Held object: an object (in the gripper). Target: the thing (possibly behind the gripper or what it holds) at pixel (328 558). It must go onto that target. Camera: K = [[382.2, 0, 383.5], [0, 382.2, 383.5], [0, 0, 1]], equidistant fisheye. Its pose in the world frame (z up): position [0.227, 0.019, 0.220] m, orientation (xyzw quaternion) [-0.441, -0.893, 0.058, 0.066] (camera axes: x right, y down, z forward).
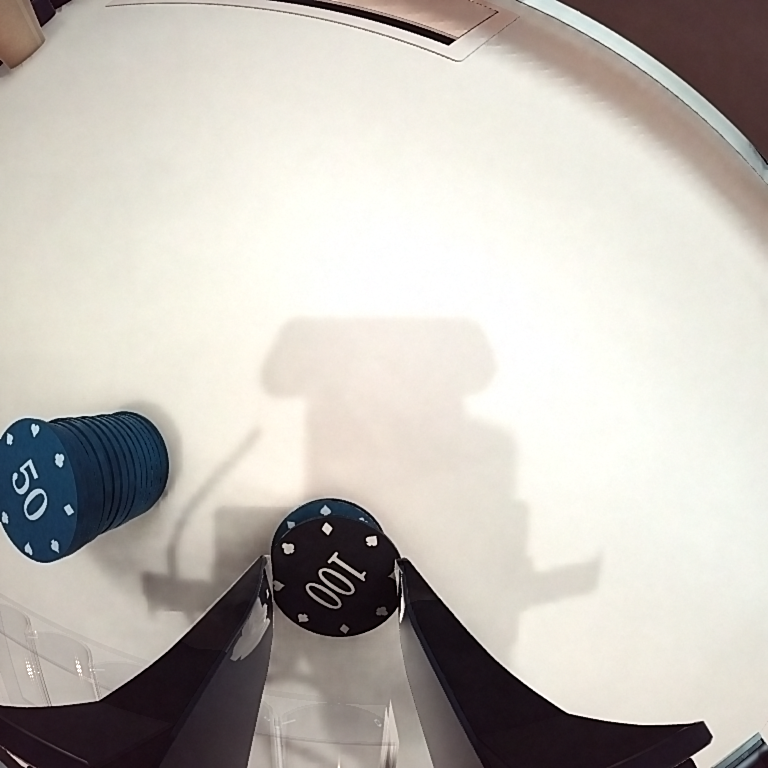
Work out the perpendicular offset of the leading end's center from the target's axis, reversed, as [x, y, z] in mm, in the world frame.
[1.6, -3.1, 0.0]
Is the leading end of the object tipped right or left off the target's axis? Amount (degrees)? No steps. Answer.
1.3° left
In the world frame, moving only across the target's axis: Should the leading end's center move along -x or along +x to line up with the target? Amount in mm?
1.6 mm +x
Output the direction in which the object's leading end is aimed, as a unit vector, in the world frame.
[-0.09, -0.07, -0.99]
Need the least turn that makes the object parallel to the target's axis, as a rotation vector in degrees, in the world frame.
[4, -5, 0]
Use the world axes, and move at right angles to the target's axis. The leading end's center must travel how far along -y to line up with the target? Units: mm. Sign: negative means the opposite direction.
3.1
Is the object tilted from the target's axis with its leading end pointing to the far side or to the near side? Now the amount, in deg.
6.4° to the near side
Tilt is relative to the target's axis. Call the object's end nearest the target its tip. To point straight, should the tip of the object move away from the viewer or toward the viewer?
away
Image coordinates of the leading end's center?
(336, 577)
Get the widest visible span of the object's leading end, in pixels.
135
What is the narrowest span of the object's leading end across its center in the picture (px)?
116
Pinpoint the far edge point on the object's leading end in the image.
(324, 630)
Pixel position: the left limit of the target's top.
(271, 544)
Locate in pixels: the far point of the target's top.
(318, 609)
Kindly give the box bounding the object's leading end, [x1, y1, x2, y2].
[269, 514, 404, 631]
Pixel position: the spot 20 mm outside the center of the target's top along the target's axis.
(323, 578)
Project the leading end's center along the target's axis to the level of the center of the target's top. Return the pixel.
(339, 560)
